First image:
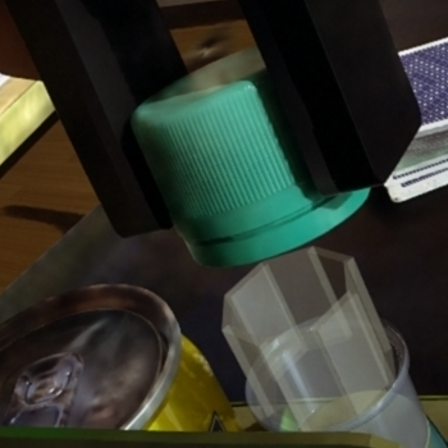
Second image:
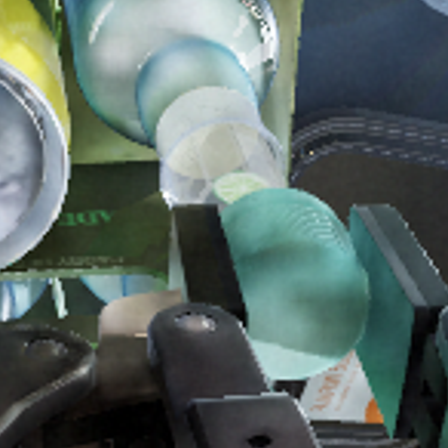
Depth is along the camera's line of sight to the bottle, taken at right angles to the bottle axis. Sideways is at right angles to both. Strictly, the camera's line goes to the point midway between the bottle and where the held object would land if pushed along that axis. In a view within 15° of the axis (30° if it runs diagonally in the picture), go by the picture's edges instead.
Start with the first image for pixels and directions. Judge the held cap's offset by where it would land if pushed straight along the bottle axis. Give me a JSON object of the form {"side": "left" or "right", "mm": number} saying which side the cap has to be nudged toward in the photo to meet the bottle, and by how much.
{"side": "left", "mm": 3}

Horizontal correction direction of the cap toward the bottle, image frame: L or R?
L

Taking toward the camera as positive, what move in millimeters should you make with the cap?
-1 mm

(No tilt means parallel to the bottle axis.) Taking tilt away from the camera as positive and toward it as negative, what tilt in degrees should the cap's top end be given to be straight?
-13°

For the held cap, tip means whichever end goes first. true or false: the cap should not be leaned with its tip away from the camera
false

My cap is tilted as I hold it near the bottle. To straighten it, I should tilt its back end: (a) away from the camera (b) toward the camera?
b
